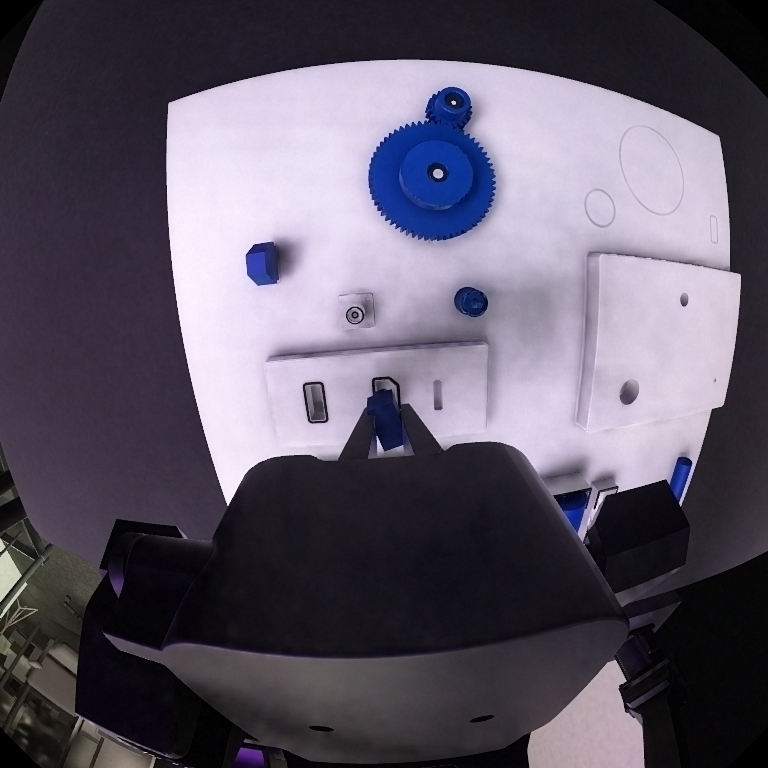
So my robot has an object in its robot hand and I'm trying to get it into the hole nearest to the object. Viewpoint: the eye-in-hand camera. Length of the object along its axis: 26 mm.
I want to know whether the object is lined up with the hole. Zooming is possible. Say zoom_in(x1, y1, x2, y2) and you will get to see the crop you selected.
zoom_in(350, 350, 450, 450)
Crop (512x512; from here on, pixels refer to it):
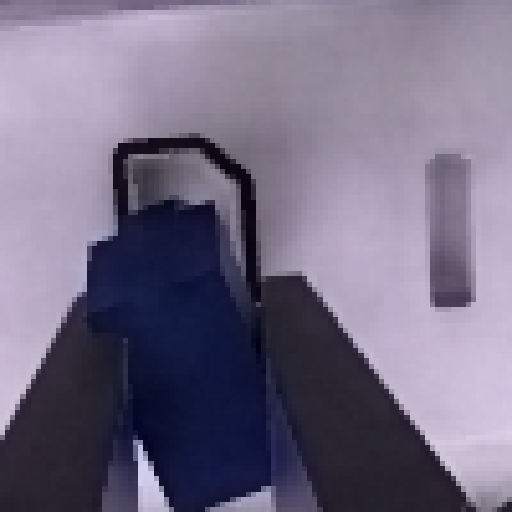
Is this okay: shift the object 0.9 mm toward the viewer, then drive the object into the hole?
Yes. It's already straight, so go ahead.
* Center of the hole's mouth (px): [188, 243]
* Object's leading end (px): [187, 277]
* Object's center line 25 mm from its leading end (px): [196, 391]
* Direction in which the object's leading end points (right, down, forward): [-0.02, -0.34, 0.94]
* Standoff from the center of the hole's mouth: 6.8 mm
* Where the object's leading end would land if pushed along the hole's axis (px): [185, 252]
